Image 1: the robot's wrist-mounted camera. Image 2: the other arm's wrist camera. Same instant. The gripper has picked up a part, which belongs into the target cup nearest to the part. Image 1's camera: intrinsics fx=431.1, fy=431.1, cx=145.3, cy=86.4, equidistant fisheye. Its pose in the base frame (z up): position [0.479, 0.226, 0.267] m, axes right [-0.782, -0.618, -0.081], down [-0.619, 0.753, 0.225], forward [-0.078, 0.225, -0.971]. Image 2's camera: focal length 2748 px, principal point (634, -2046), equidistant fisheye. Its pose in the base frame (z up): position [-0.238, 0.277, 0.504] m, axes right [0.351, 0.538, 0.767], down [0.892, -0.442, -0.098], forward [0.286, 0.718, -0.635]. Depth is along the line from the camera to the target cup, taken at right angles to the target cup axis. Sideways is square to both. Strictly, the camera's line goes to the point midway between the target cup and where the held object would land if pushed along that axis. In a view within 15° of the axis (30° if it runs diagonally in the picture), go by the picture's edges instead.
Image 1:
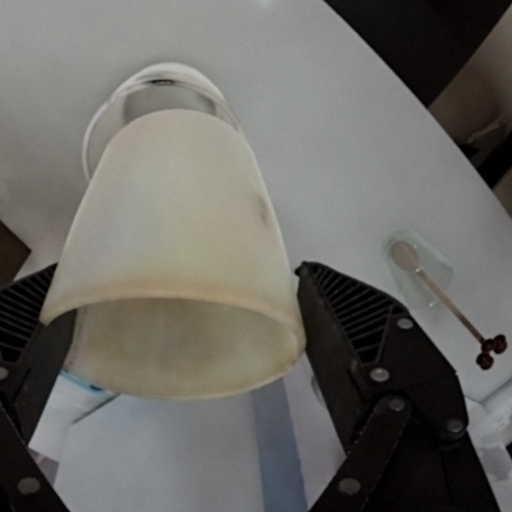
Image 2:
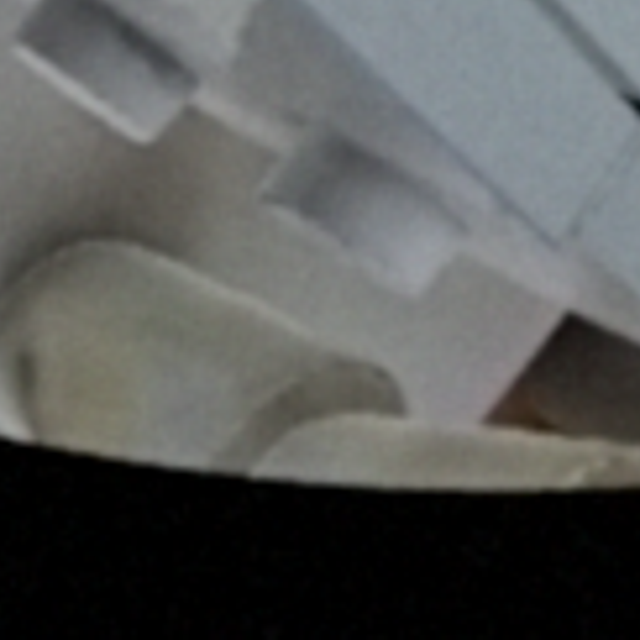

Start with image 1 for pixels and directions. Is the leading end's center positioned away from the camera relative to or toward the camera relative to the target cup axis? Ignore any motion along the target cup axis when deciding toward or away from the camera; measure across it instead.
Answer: toward

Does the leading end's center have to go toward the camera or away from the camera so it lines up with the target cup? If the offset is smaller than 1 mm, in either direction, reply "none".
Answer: away

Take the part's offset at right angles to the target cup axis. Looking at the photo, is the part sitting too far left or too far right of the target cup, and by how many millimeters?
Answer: Too far right, 7 mm

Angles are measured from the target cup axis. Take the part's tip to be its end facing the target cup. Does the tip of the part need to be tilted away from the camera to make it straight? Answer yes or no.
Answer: yes
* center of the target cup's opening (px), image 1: (164, 163)
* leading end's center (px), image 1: (178, 168)
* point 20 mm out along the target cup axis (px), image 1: (162, 180)
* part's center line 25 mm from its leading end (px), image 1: (177, 209)
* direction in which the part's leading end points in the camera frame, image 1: [0.09, -0.50, 0.86]
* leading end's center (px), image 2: (319, 527)
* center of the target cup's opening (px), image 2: (299, 485)
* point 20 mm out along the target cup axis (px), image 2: (356, 519)
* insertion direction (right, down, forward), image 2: [-0.77, 0.10, 0.63]
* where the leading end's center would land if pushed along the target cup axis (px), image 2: (277, 501)
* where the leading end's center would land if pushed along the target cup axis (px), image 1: (179, 156)

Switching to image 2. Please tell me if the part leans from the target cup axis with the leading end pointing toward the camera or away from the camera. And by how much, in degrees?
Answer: 10° away
